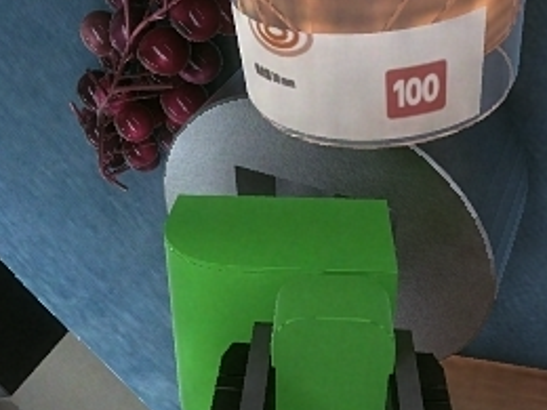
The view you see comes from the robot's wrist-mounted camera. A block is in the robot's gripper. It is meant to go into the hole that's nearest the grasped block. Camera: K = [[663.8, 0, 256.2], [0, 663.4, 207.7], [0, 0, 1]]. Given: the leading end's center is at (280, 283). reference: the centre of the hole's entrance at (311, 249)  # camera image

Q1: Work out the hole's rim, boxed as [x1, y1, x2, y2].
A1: [234, 164, 398, 328]

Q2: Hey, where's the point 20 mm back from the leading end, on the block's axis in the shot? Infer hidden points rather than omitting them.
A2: (276, 322)

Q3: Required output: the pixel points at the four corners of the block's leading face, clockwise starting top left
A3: (177, 193), (386, 199), (373, 364), (191, 355)

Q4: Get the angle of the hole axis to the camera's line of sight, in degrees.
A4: 50

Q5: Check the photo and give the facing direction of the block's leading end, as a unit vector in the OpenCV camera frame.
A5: [0.10, -0.46, 0.88]

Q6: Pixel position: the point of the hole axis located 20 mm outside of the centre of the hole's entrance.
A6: (289, 285)

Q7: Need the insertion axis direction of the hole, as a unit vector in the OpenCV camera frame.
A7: [0.46, -0.61, 0.65]

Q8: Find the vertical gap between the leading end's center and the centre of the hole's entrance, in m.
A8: 0.040

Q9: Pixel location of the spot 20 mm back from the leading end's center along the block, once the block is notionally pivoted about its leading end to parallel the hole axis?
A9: (251, 330)

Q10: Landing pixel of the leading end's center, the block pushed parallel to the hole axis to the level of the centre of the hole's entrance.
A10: (330, 205)

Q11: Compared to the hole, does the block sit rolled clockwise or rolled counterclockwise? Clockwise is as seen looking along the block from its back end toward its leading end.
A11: counterclockwise

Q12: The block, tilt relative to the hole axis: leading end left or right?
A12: left

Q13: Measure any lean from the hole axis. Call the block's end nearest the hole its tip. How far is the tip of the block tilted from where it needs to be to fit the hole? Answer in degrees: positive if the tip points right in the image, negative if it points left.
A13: -14°

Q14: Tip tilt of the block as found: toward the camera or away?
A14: As found, the tip is tilted 22° away from the camera.

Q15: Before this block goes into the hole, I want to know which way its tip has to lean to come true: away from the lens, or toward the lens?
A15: Toward the lens

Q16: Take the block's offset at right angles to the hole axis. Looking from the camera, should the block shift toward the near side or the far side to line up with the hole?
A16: Far side

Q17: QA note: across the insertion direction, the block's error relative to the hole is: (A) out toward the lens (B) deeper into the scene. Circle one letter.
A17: A

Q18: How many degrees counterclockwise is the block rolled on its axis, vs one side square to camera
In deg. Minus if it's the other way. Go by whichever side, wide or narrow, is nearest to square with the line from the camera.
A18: 6
